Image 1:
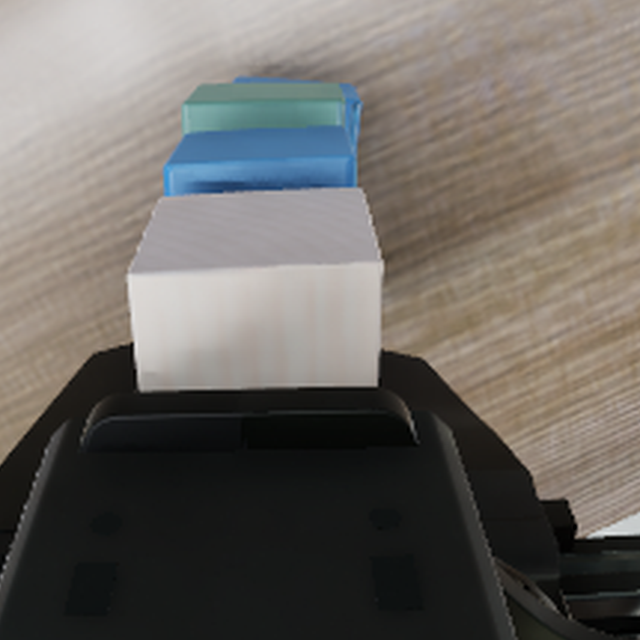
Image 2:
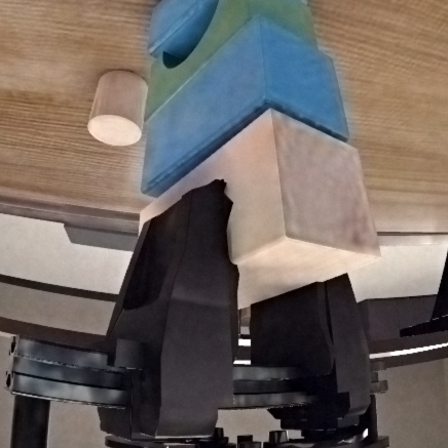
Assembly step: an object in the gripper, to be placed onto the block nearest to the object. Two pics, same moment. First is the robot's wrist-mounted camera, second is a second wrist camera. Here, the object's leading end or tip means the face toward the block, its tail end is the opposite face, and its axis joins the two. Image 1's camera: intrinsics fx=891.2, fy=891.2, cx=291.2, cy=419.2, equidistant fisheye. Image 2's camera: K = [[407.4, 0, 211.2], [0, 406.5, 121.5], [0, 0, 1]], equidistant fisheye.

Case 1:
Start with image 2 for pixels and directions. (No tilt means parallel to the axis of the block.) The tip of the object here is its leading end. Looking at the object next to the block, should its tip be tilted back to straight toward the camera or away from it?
Its tip should be tilted back toward the camera.
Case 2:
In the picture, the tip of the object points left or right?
left
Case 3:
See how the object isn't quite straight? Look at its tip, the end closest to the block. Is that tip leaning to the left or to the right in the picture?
Left
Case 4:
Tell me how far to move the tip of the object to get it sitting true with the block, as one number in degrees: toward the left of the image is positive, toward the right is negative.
-3°
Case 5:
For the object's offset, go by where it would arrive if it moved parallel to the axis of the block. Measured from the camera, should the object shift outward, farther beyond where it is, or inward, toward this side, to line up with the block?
Outward
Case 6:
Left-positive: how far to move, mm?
1.2 mm
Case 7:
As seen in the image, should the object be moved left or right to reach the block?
Left
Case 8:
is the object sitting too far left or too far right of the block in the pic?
too far right
